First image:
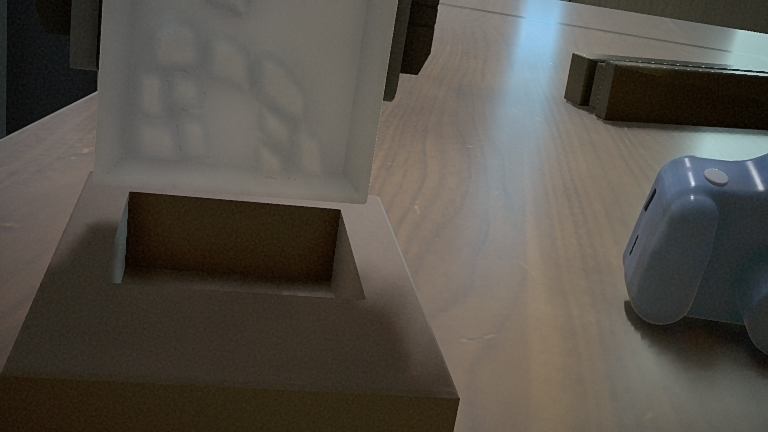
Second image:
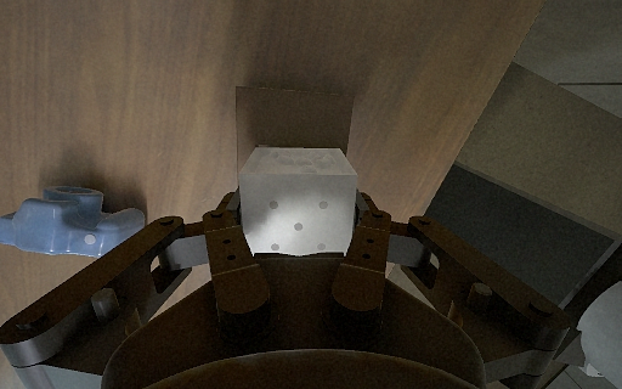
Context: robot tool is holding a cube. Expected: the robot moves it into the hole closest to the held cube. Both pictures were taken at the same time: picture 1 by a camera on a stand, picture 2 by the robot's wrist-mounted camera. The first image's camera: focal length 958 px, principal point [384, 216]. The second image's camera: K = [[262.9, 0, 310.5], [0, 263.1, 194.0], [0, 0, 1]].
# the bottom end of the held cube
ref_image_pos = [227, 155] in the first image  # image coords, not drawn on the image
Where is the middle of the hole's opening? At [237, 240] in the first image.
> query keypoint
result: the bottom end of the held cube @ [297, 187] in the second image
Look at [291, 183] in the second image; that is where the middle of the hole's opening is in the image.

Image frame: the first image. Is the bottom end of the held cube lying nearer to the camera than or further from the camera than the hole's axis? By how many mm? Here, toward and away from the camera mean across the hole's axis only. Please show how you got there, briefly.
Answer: The first image: leading end at [227, 155], hole at [237, 240]
The second image: leading end at [297, 187], hole at [291, 183]
Let g be the gap along the axis, d the offset away from the first image's camera, and s the offset to the right in the first image
s ≈ -3.9 mm
In the first image it looks 18.5 mm out along the axis: 0.92 g + 0.38 d = 18.5
In the second image it looks 2.8 mm out along the axis: 0.33 g + 0.94 d - 0.06 s = 2.8
Solving: g = 22.2 mm, d = -5.1 mm
So: nearer, 5.1 mm

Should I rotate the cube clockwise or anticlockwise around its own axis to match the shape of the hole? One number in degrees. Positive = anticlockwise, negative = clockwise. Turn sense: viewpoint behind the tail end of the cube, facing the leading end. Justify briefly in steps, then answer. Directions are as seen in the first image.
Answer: Across its leading end, its midline runs from [102, 144] to [345, 165]
Matched to the hole, that would run from [102, 142] to [346, 167]
So it's rolled about 3° anticlockwise
So: -3

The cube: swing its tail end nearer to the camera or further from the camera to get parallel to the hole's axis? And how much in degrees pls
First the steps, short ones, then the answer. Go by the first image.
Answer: If it were straight, the cube would be seen about 72° from end-on
It's seen about 73° from end-on
Its tail end leans 73 - 72 = 1° further from the camera, so its leading end points nearer to the camera
So: nearer, 1°

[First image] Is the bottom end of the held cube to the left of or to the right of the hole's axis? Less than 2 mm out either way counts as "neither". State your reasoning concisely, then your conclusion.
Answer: Leading end at [227, 155], hole at [237, 240]
Gap along the axis ≈ 22.2 mm
Pushed straight in, it lands at [219, 247]
Its miss has a component of 17.3 px to the left
Scale that way ≈ 4.39 px/mm
Offset = 17.3 / 4.39 = 3.9 mm
So: left

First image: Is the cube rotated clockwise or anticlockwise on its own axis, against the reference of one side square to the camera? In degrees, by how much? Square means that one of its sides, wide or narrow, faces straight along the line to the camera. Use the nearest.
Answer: anticlockwise, 5°
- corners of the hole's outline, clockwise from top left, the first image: [129, 191], [340, 209], [366, 300], [101, 282]
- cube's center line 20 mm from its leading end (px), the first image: [236, 65]
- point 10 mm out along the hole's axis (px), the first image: [241, 200]
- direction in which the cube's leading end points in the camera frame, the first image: [-0.15, 0.93, 0.33]
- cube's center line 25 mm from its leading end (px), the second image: [298, 203]
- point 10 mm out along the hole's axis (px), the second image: [291, 187]
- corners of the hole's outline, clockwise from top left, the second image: [254, 144], [331, 149], [324, 217], [254, 214]
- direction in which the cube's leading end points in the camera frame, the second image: [-0.05, -0.39, 0.92]
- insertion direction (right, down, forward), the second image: [-0.06, -0.37, 0.93]
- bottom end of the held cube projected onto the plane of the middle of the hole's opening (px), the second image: [297, 177]
